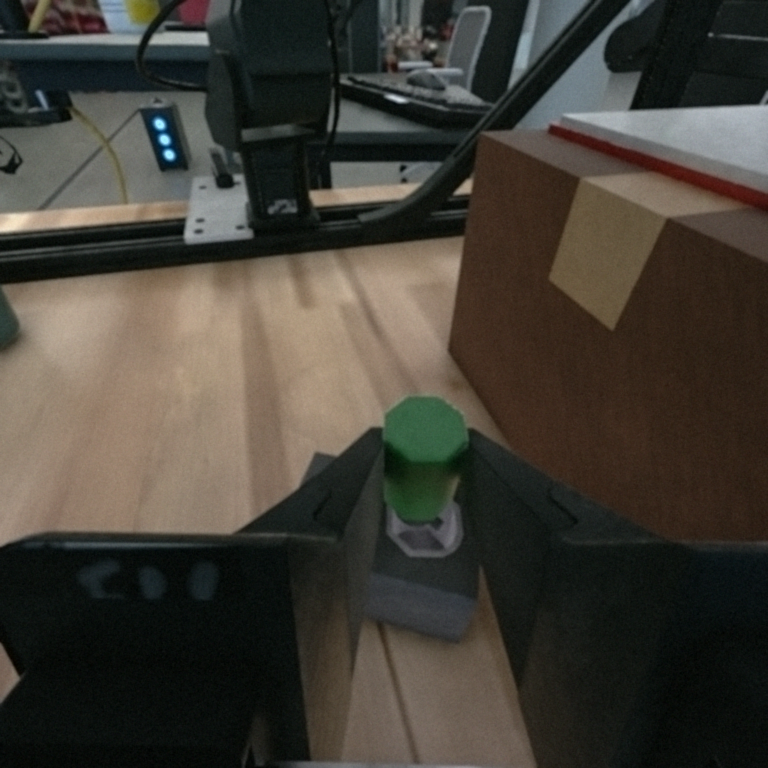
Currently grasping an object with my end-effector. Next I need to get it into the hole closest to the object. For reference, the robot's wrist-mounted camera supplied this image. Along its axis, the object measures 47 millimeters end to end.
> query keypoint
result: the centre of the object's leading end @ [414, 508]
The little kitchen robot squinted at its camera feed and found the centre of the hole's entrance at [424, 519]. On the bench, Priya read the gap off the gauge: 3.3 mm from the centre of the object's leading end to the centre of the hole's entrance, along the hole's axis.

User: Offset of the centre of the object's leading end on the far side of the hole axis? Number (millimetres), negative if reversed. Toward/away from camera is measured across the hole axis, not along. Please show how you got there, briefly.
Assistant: Leading end at [414, 508], hole at [424, 519]
Gap along the axis ≈ 3.3 mm
Pushed straight in, it lands at [414, 513]
Its miss has a component of 4.0 px away from the camera
Scale that way ≈ 2.74 px/mm
Offset = 4.0 / 2.74 = 1.5 mm
So: 1.5
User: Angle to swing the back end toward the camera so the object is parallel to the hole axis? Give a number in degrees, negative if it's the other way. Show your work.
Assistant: If it were straight, the object would be seen about 30° from end-on
It's seen about 24° from end-on
Its back end leans 30 - 24 = 6° toward the camera, so its leading end points away from the camera
So: -6
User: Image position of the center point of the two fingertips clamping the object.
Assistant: [420, 445]
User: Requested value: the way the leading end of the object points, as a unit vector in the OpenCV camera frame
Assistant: [0.00, 0.66, 0.75]
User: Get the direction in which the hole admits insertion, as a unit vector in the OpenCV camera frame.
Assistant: [-0.01, 0.74, 0.68]
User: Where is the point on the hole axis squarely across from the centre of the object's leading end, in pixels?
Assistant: [424, 514]
